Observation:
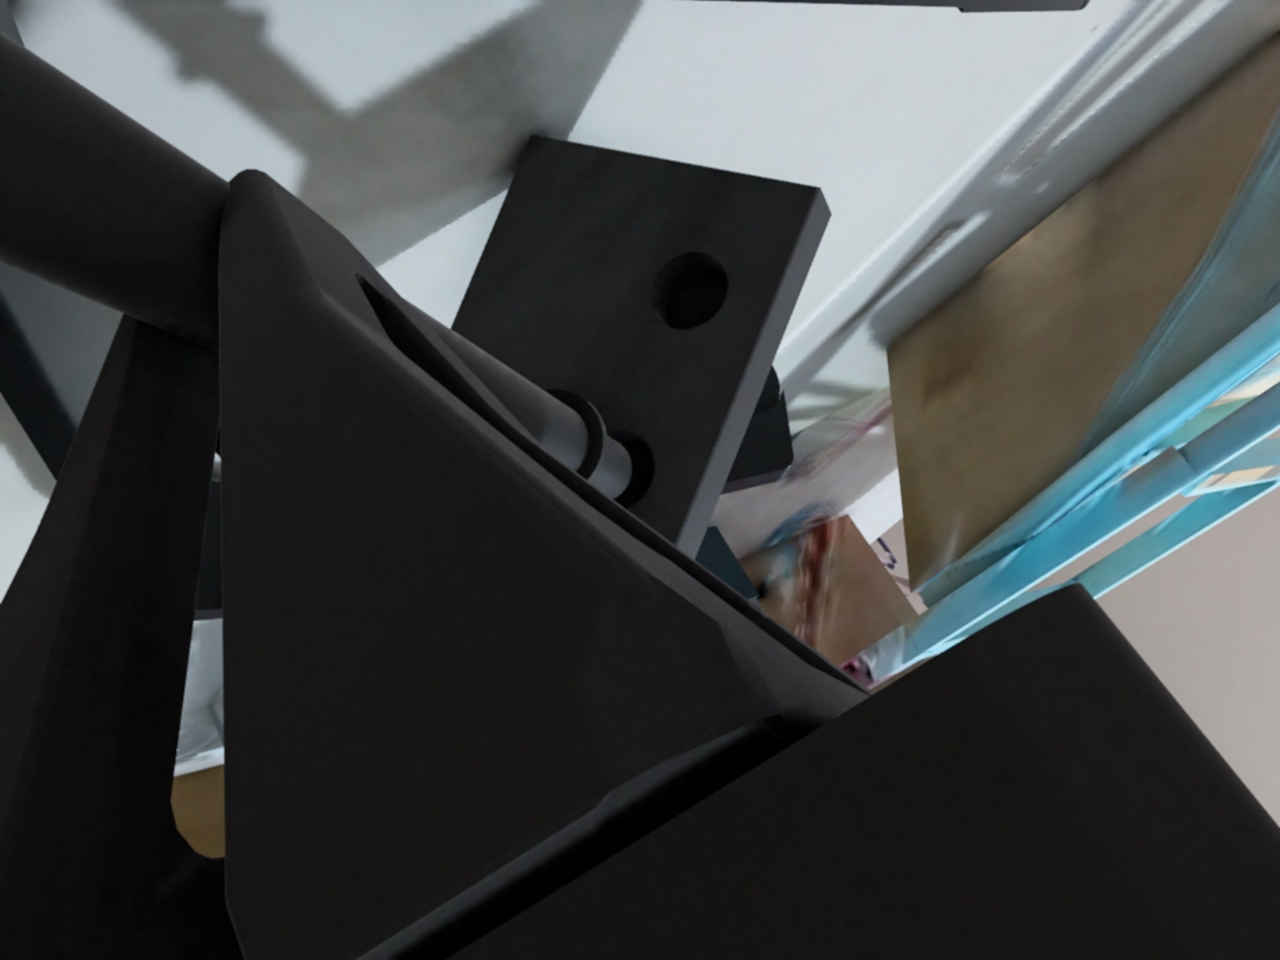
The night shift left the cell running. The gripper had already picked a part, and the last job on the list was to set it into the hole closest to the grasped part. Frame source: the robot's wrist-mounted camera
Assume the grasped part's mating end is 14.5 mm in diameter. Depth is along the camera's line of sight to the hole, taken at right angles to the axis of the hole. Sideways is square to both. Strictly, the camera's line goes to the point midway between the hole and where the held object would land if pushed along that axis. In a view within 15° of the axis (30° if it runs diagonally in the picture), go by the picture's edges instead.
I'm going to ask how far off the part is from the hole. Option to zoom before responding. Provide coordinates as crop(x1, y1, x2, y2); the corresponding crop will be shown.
crop(410, 370, 690, 650)
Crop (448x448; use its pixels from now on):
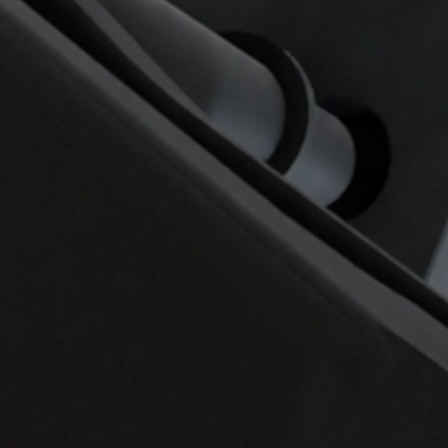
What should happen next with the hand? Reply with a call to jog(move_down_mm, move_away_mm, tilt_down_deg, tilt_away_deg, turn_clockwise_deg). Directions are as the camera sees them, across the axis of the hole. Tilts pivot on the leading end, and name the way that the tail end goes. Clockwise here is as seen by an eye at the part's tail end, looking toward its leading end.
jog(-1.6, -0.2, 1, 7, 0)
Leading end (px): (305, 160)
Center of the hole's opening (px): (329, 160)
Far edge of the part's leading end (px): (262, 138)
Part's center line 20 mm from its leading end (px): (253, 132)
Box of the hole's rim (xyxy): [269, 96, 390, 225]
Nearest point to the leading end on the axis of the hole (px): (311, 151)
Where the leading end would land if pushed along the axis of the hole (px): (323, 169)
